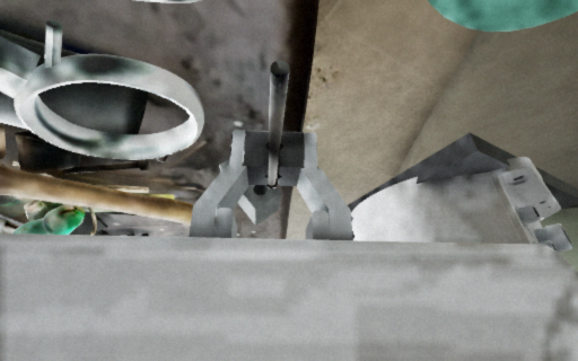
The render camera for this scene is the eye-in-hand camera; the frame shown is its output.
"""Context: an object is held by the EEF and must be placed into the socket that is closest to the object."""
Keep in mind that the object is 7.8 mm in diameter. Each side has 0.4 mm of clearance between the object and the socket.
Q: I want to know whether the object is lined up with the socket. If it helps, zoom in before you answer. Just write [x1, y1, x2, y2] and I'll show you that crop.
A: [210, 120, 330, 240]
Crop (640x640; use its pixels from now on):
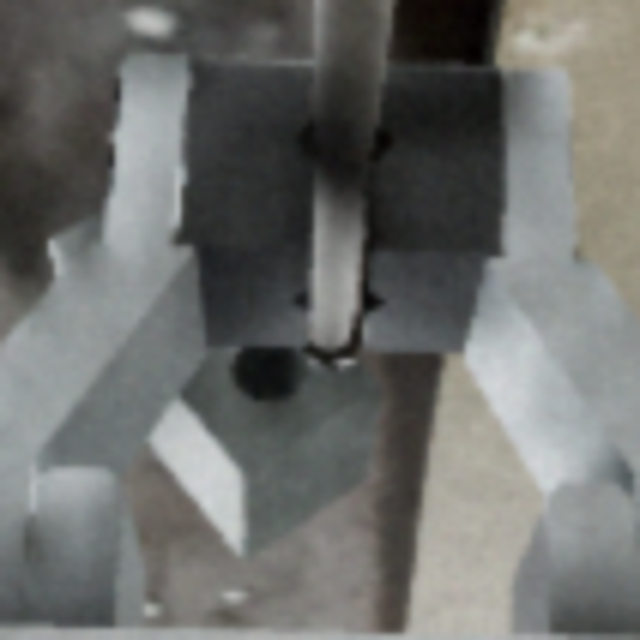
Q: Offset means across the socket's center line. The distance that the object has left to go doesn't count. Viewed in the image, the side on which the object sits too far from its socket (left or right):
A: Right
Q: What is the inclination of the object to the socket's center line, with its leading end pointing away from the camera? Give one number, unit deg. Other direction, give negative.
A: 18
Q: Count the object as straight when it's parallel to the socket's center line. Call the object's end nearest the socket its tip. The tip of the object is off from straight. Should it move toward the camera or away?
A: toward
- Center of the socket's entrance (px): (269, 369)
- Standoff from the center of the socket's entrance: 2.1 mm
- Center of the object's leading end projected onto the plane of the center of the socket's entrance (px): (328, 345)
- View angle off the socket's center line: 28 degrees
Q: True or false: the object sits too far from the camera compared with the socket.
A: True
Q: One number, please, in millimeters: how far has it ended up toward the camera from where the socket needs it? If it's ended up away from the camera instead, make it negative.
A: -3.4 mm
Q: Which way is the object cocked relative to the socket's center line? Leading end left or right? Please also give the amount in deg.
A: 0 degrees
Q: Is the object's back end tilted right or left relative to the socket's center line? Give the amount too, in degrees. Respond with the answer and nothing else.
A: 0 degrees
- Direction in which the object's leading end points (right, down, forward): [-0.07, 0.21, 0.98]
